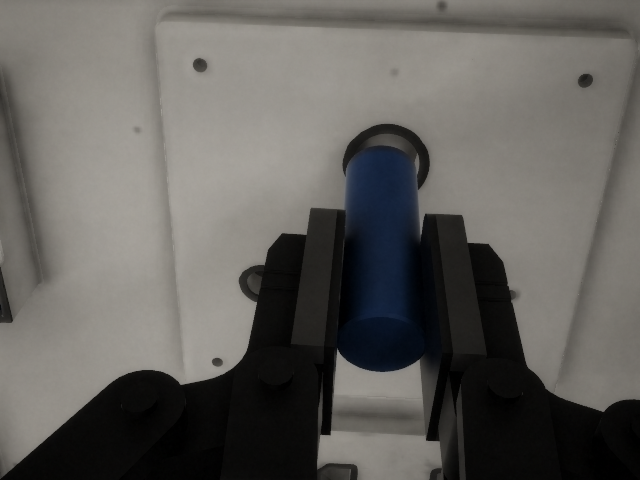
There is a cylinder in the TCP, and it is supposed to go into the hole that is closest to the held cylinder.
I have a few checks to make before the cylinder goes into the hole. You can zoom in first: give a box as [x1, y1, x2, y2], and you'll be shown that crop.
[140, 10, 520, 390]
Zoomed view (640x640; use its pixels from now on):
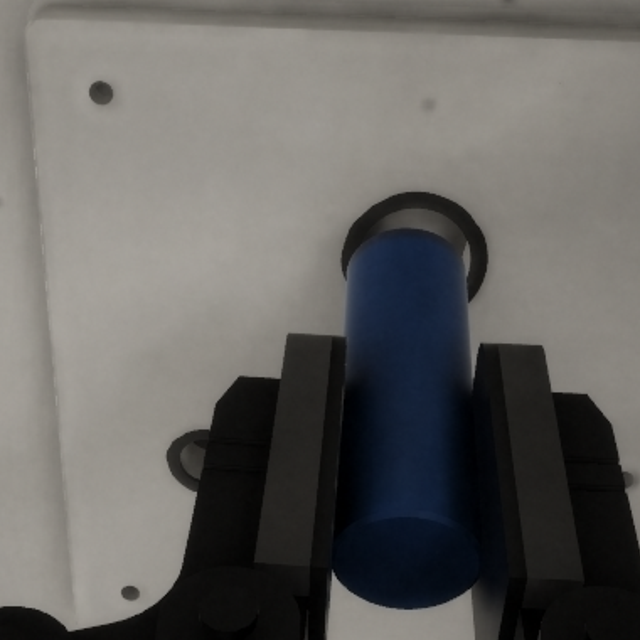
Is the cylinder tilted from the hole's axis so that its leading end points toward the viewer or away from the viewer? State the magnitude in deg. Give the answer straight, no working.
toward, 12°
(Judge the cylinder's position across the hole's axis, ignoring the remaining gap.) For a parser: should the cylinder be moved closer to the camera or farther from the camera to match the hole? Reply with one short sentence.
It should be moved farther from the camera.
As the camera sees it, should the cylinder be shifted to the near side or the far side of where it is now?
the far side
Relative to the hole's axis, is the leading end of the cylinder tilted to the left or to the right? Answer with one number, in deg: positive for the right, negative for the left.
2
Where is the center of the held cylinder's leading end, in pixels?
(406,274)
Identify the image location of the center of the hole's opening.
(414,260)
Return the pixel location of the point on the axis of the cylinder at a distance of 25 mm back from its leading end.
(406,400)
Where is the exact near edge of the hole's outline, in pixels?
(411,207)
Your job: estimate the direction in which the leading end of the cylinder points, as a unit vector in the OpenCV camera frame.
[0.06, -0.67, 0.74]
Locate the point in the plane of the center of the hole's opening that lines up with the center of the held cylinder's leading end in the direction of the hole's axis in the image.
(403,225)
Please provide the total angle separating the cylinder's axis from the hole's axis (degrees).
12°
